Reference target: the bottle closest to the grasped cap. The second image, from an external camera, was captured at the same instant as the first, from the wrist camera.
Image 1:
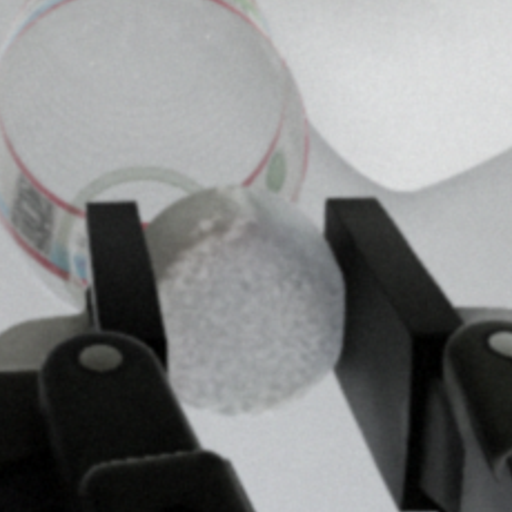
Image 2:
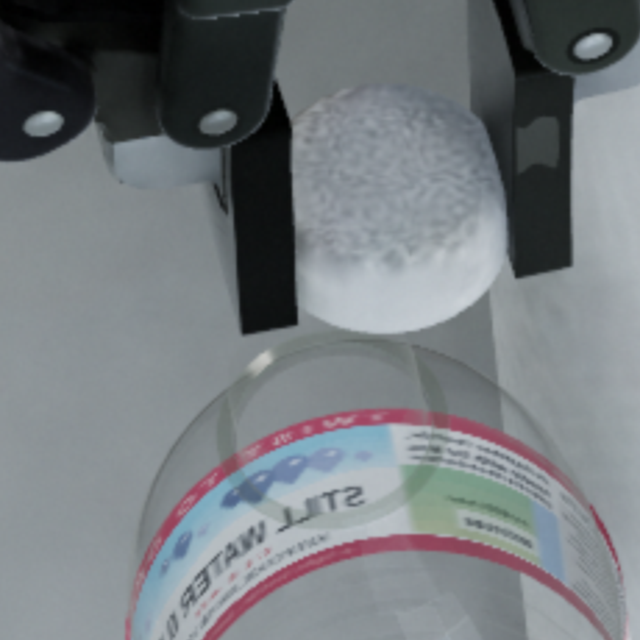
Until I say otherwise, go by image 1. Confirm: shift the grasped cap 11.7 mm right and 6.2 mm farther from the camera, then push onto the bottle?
Not yet. That move goes the wrong way. Tilt the grasped cap's rear end 5.2° left, pivoting on its leading end. Shift the grasped cap 11.7 mm left and 6.2 mm farther from the camera. Then push it straight on.
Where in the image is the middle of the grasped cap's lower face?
[228, 282]
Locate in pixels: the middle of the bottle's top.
[145, 281]
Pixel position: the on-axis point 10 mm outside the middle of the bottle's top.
[146, 314]
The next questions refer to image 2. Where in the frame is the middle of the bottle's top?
[321, 379]
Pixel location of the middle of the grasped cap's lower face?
[385, 234]
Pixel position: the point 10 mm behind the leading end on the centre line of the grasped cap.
[383, 182]
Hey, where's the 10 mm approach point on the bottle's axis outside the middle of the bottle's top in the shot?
[311, 332]
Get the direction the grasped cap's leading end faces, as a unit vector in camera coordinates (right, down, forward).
[0.06, 0.55, 0.84]
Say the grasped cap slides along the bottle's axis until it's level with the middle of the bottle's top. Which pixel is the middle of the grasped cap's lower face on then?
[398, 305]
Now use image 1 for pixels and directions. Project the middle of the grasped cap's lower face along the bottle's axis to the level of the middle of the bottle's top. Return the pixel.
[220, 236]
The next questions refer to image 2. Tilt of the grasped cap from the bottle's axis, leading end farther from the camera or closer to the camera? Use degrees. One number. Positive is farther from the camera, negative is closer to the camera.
-0.4
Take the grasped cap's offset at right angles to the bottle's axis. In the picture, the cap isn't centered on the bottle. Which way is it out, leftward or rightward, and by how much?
Rightward, 10.4 mm
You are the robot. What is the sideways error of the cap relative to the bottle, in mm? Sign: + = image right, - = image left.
+10.4 mm
